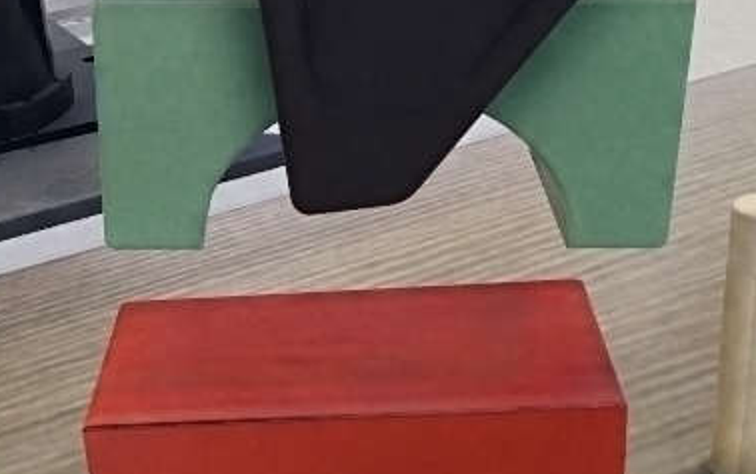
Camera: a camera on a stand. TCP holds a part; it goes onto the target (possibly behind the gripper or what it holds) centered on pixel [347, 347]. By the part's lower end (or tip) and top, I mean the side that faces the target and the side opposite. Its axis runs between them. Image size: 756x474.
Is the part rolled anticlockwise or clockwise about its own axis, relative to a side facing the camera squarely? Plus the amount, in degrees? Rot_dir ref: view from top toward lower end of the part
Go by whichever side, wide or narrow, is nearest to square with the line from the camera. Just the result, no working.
3° anticlockwise

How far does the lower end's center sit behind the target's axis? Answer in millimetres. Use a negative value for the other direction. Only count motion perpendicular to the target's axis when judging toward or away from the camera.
7.5

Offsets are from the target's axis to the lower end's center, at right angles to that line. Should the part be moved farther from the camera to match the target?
No

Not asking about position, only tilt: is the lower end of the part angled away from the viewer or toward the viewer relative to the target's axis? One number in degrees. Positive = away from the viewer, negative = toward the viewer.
0

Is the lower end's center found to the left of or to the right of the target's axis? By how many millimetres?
4.3 mm right

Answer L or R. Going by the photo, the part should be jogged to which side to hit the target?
L

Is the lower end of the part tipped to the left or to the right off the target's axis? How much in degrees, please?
3° left

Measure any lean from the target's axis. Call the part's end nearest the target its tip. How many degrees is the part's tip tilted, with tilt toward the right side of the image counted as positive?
-3°

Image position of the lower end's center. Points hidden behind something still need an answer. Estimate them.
[376, 196]

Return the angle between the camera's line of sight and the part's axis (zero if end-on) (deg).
66

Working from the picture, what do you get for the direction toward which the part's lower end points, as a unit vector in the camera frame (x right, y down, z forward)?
[0.03, 0.89, 0.45]

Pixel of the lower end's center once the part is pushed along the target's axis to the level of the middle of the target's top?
[382, 314]

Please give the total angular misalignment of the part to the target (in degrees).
4
